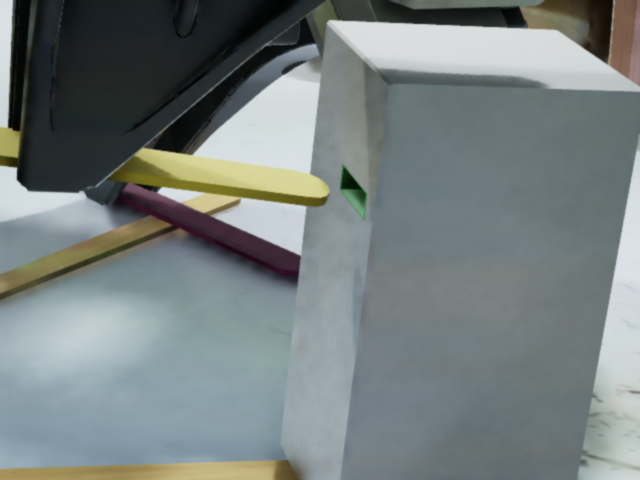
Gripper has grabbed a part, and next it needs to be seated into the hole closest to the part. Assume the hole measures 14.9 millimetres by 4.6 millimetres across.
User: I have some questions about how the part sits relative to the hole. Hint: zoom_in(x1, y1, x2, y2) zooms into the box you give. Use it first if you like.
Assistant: zoom_in(70, 0, 420, 350)
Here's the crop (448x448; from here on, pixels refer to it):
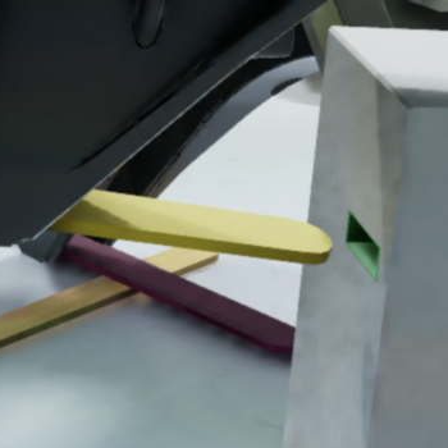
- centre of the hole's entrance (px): [362, 245]
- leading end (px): [329, 245]
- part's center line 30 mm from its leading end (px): [121, 216]
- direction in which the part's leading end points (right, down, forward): [0.93, 0.12, 0.34]
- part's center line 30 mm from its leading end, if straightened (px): [116, 242]
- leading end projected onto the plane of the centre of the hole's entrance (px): [362, 245]
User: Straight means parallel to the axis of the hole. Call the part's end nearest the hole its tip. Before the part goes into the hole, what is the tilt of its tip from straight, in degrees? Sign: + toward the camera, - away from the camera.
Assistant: -4°
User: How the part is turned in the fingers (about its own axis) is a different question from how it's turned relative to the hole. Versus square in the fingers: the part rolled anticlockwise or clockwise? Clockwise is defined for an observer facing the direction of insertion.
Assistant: clockwise
